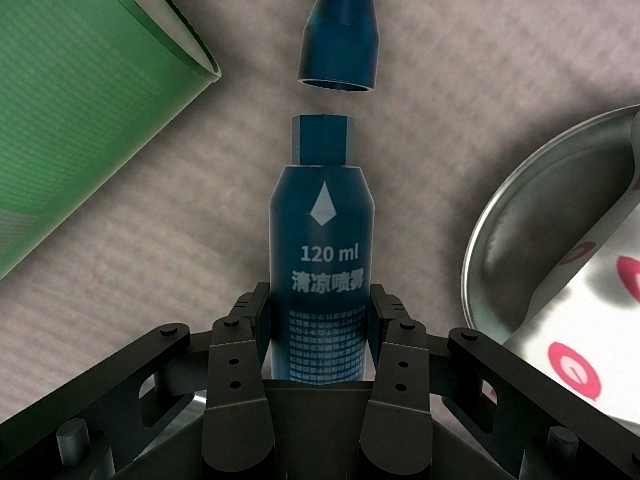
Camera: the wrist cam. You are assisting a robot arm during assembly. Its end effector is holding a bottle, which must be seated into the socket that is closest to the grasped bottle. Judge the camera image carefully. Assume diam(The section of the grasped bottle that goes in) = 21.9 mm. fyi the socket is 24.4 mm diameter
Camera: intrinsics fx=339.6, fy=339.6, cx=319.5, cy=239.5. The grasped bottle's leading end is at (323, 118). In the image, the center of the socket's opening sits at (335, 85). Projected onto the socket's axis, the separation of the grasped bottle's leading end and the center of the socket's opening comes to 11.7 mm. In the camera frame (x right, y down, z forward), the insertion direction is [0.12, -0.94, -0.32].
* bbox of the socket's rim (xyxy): [303, 80, 368, 91]
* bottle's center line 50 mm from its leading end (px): (320, 245)
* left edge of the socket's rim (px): (302, 81)
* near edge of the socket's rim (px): (336, 82)
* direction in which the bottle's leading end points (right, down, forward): [0.02, -0.97, -0.24]
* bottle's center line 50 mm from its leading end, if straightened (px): (309, 242)
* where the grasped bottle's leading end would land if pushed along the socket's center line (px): (327, 84)
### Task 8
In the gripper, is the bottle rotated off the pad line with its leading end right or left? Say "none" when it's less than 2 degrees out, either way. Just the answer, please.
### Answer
none
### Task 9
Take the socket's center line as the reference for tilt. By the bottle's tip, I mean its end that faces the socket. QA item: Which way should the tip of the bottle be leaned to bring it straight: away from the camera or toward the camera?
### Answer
The tip should be leaned 5.1° toward the camera.
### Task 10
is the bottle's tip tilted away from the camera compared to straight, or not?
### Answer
yes
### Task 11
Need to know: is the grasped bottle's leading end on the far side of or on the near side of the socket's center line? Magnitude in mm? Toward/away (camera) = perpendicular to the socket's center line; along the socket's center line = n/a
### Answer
Hard to tell from this view: somewhere between 13.0 mm to the near side and 2.0 mm to the far side. A closer look or another angle would help.
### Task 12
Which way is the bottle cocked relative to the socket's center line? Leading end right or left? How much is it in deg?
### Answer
left, 5.7 degrees
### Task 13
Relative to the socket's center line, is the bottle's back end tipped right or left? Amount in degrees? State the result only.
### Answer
right, 5.7 degrees
